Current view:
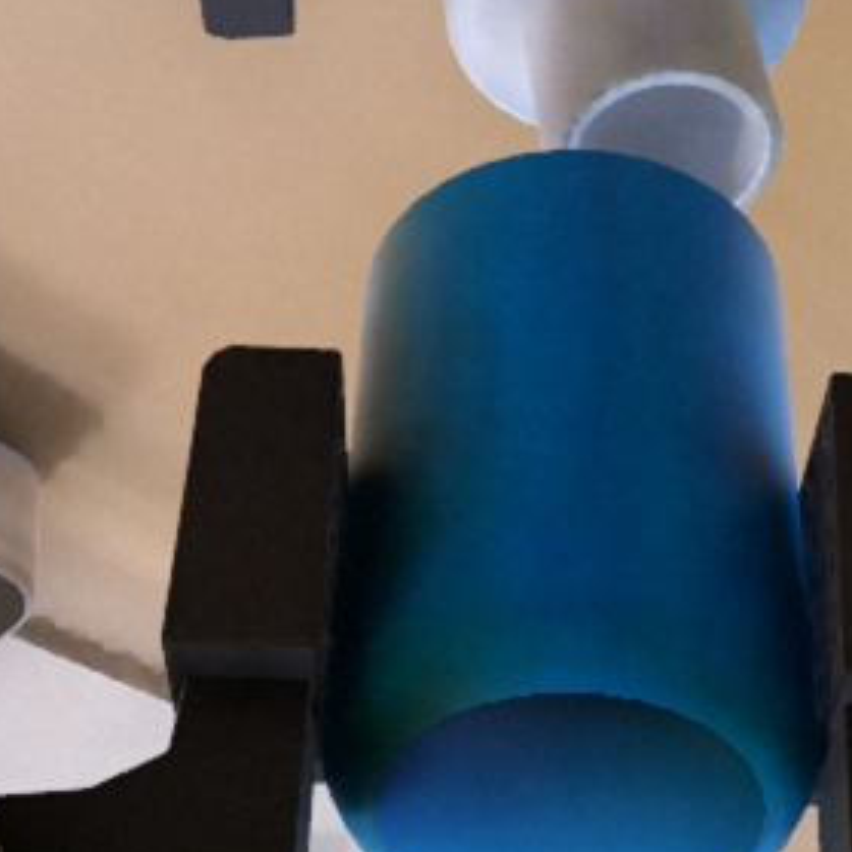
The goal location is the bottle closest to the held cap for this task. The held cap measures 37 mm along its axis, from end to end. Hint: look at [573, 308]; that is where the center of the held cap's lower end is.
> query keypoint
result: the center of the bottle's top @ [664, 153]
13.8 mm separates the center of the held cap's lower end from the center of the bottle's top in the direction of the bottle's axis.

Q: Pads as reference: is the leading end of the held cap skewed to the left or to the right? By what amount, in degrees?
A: 0°
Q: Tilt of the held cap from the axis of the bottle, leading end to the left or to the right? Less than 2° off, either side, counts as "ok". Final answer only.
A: right
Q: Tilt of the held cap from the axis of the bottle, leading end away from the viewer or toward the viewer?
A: away
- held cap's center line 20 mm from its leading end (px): [571, 554]
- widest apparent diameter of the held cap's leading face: 416 px
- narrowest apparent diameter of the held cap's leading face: 301 px
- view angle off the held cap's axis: 44°
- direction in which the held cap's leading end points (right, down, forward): [0.02, -0.65, 0.76]
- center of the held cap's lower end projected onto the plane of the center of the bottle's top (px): [546, 163]
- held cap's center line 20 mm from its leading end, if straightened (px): [617, 556]
